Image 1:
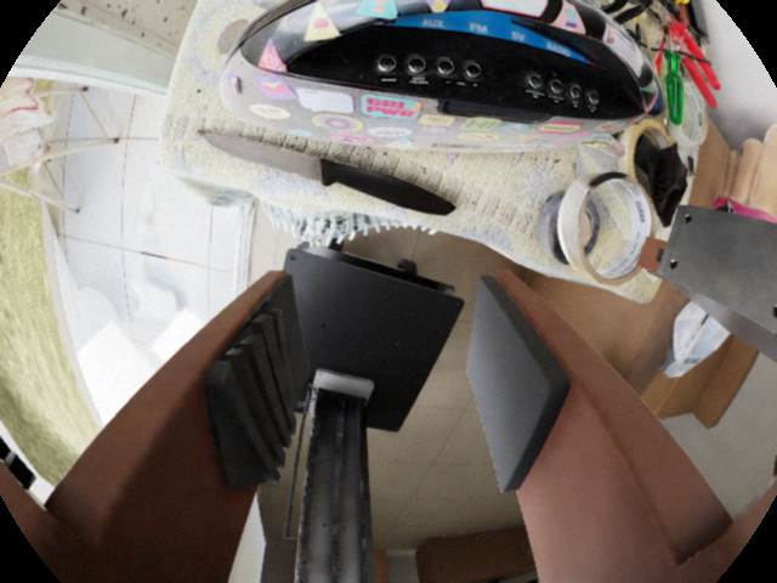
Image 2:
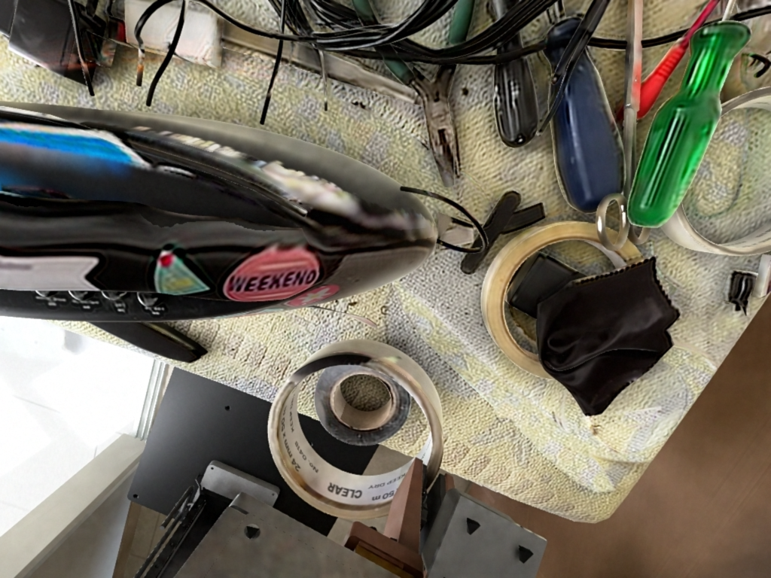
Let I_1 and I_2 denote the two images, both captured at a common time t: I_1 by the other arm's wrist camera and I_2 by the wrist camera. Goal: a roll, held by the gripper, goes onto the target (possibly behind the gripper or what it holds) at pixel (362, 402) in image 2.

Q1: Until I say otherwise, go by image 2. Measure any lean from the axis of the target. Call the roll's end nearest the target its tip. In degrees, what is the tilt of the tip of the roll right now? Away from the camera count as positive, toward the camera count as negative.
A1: +5°
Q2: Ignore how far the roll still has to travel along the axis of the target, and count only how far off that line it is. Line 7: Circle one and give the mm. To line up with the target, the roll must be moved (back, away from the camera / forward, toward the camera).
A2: Back, away from the camera, 12.6 mm
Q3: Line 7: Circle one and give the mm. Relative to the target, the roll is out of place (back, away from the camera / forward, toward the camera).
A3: Forward, toward the camera, 12.6 mm
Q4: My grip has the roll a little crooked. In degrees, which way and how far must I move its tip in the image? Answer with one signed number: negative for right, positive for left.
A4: 5°
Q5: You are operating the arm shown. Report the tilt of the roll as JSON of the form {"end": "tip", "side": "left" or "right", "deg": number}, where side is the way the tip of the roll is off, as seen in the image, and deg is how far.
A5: {"end": "tip", "side": "right", "deg": 5}
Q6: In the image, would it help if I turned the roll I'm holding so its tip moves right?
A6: No
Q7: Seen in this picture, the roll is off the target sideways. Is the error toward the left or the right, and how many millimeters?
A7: Toward the right, 2.0 mm
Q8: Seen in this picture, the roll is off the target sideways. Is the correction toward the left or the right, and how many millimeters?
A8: Toward the left, 2.0 mm
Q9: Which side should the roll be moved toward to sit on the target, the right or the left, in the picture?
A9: left
